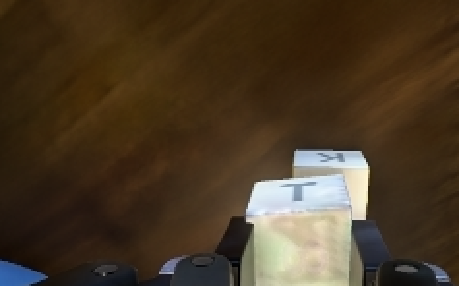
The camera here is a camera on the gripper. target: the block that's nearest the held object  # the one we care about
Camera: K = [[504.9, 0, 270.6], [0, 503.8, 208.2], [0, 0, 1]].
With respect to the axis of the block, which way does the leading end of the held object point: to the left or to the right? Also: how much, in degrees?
0°
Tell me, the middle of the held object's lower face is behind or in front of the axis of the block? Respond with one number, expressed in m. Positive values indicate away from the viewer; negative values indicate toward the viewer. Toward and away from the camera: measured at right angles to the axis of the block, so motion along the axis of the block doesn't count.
-0.0042
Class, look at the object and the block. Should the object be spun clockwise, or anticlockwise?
clockwise
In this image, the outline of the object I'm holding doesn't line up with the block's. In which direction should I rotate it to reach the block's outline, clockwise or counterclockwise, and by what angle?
Clockwise, 6°.
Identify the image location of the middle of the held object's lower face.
x=302, y=218
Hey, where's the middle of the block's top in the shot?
x=329, y=202
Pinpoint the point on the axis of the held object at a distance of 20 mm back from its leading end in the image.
x=302, y=241
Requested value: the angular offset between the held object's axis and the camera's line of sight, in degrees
21
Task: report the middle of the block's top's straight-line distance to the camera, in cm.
20.0 cm
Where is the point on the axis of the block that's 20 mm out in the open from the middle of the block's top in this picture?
x=332, y=220
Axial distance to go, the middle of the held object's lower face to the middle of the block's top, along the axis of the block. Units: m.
0.0271 m
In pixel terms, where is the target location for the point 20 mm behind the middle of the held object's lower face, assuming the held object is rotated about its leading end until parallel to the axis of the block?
x=301, y=241
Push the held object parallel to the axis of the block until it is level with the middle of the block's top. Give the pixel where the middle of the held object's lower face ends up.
x=302, y=194
